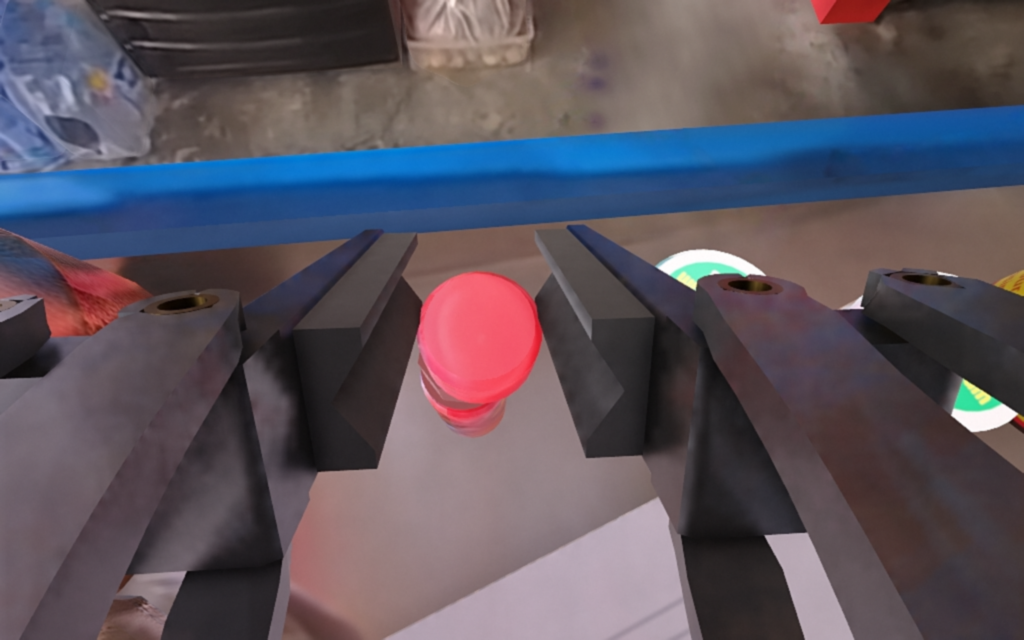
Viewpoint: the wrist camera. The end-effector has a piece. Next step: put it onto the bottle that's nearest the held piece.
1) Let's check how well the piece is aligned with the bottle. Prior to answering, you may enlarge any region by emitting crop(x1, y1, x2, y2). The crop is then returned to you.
crop(400, 290, 600, 490)
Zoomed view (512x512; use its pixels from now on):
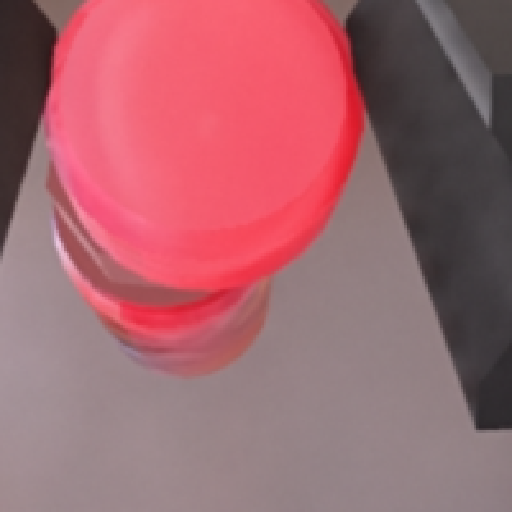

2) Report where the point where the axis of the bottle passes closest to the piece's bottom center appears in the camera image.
(148, 134)

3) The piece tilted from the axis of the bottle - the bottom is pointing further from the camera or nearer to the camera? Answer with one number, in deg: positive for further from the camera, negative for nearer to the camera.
1

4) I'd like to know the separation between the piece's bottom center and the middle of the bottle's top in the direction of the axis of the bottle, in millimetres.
9

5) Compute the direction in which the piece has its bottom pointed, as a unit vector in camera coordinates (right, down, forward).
[-0.05, 0.32, 0.95]

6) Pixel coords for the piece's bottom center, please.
(206, 149)

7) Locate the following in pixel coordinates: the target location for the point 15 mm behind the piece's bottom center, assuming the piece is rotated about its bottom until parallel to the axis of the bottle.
(201, 103)

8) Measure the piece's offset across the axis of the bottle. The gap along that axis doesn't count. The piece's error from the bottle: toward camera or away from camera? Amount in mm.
Toward camera, 3 mm.

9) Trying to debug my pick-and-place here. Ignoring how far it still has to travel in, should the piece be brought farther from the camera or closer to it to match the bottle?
Farther

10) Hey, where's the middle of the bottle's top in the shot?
(153, 157)

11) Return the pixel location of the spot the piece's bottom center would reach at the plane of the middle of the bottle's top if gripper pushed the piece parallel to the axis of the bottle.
(208, 171)
